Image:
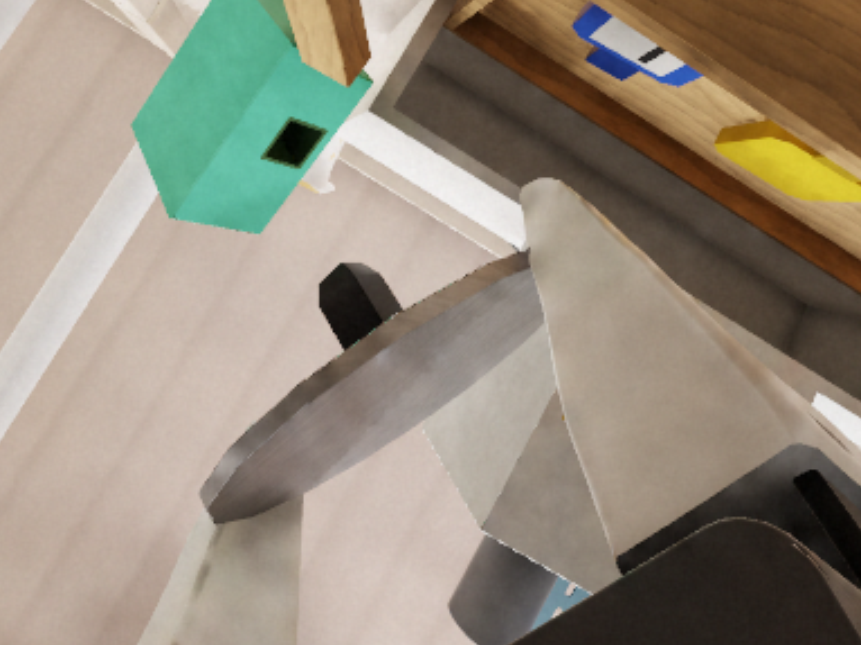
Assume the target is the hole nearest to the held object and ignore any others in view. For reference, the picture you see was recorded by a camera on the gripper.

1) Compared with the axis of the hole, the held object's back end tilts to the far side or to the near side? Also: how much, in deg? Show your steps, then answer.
If it were straight, the held object would be seen about 58° from end-on
It's seen about 70° from end-on
Its back end leans 70 - 58 = 12° to the far side, so its leading end points to the near side
Answer: far side, 12°
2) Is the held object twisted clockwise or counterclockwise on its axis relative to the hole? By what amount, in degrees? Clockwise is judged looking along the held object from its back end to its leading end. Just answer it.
clockwise, 3°
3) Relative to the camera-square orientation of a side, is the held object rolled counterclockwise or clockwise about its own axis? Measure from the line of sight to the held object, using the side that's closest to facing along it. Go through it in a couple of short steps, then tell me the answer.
Across its leading end, its midline runs from (326, 285) to (353, 259)
Square to the camera, that would run from (321, 284) to (357, 261)
So it's rolled about 29° counterclockwise
Answer: counterclockwise
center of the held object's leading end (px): (339, 272)
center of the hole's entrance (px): (294, 144)
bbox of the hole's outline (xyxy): [264, 120, 323, 166]
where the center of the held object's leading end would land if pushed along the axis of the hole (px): (270, 159)
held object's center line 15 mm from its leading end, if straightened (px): (376, 333)
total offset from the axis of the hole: 6.6 mm
